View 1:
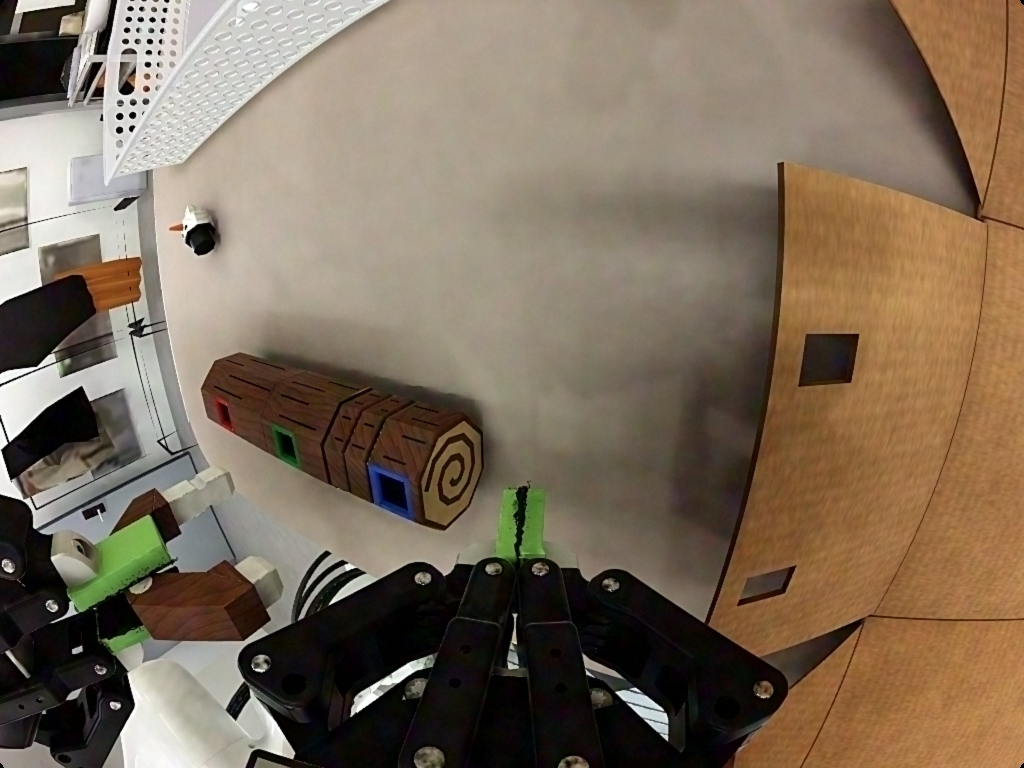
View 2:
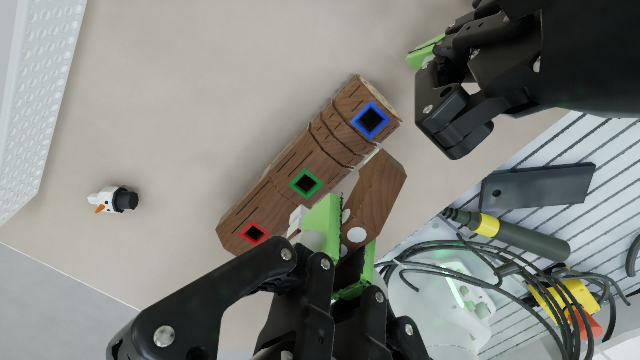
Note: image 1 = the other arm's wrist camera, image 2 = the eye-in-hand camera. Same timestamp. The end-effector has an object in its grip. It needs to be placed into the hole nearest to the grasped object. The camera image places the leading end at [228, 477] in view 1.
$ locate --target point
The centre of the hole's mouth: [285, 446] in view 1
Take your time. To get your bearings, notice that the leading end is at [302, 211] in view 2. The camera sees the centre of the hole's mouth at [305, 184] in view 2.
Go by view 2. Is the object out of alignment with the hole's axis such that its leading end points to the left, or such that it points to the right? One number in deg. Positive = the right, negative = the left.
0

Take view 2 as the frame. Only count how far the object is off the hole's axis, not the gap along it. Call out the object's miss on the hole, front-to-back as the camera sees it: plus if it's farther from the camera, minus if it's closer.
+2.1 mm

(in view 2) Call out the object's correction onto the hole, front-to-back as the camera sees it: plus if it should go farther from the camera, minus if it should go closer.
-2.1 mm

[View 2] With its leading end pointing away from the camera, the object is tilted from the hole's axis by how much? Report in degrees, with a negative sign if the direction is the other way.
0

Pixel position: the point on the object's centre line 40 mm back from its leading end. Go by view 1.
[156, 516]

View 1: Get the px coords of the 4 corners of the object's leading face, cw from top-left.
[220, 464], [230, 471], [236, 490], [226, 483]

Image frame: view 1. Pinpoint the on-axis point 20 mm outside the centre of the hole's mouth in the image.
[253, 463]

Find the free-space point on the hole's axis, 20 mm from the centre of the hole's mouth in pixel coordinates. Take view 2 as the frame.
[304, 198]

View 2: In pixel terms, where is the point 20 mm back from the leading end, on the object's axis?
[300, 228]

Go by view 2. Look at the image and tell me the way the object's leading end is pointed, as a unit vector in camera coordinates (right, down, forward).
[0.02, -0.49, 0.87]

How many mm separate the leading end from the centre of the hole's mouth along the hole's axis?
34.2 mm

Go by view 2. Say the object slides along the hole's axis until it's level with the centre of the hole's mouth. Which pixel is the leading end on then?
[305, 186]

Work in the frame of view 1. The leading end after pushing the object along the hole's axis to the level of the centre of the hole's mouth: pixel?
[284, 448]
